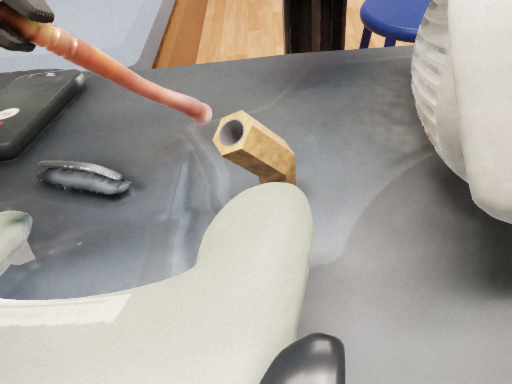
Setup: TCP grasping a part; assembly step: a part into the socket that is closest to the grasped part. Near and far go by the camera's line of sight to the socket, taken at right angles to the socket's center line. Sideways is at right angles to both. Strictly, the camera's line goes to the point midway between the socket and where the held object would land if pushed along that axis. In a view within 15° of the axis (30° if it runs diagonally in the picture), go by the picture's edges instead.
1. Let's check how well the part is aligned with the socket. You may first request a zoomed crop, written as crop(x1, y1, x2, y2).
crop(110, 60, 250, 200)
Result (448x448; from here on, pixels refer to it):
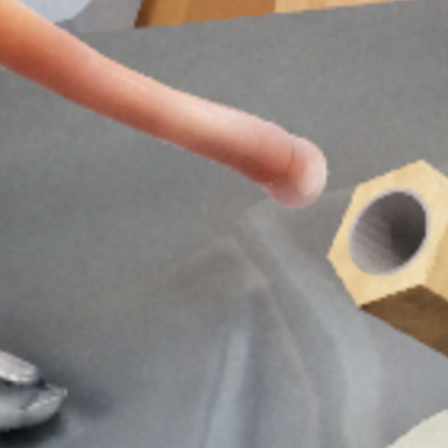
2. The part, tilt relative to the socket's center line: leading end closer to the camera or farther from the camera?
Farther
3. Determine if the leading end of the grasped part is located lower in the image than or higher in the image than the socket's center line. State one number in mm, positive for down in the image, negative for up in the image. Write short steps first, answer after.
Leading end at (303, 178), socket at (388, 232)
Gap along the axis ≈ 19.7 mm
Pushed straight in, it lands at (387, 232)
Its miss has a component of 0.3 px up in the image
Scale that way ≈ 6.56 px/mm
Offset = 0.3 / 6.56 = 0.0 mm
Answer: 0.0
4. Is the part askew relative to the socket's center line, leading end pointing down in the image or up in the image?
Up
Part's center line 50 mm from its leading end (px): (18, 34)
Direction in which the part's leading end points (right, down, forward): [0.57, 0.20, 0.80]
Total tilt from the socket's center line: 5 deg
